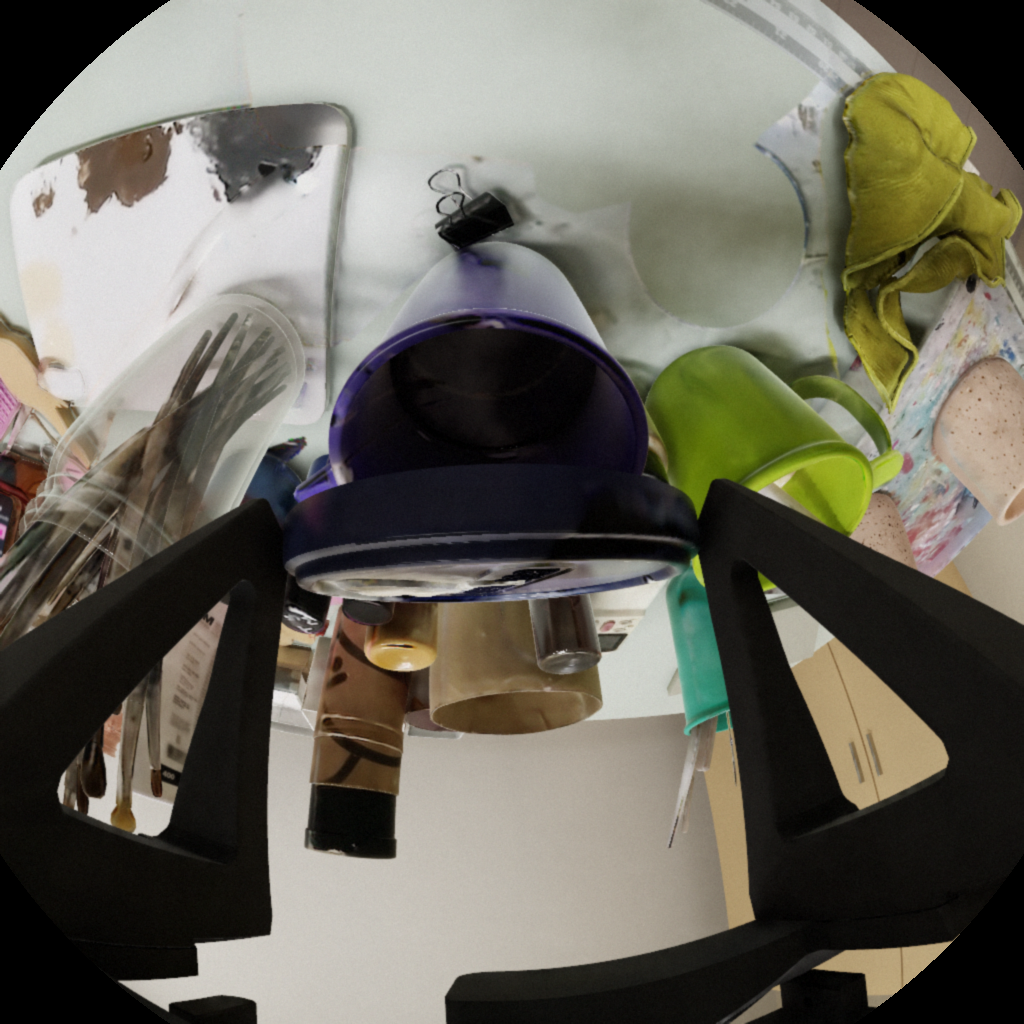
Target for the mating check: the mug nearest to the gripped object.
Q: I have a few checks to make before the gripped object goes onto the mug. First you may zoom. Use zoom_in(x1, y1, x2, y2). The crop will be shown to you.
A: zoom_in(110, 240, 720, 850)
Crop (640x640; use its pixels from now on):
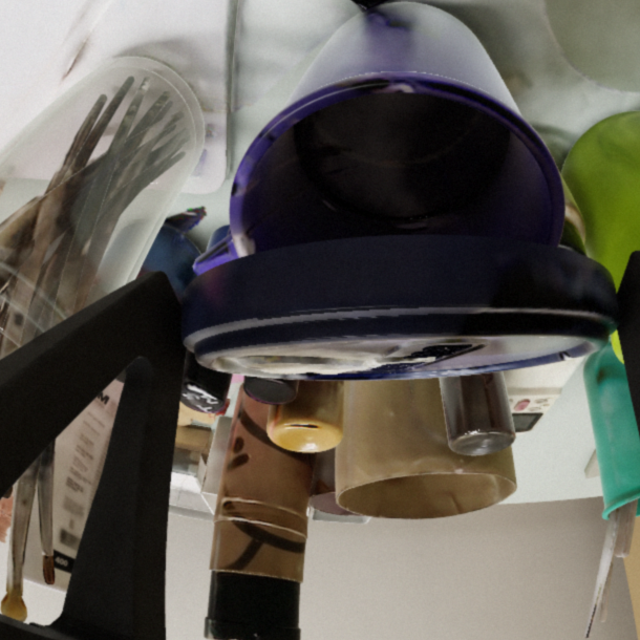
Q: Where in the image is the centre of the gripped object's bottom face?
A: [401, 313]
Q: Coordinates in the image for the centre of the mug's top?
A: [398, 242]
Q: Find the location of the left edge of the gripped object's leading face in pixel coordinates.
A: [203, 320]
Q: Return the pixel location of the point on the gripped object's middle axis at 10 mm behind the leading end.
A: [404, 360]
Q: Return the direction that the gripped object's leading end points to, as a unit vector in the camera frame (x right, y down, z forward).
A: [-0.05, -0.96, 0.26]
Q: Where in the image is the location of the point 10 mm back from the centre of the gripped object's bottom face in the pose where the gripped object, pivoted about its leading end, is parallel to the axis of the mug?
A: [403, 352]
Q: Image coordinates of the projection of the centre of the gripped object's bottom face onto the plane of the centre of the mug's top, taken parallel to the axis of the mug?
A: [399, 239]
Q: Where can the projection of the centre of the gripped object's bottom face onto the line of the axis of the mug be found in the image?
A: [400, 316]
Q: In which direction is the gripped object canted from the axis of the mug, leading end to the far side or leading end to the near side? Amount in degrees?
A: 28° to the near side
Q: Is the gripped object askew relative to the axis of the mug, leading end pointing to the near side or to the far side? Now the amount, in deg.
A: 28° to the near side
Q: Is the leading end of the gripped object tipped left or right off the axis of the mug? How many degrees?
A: 1° left
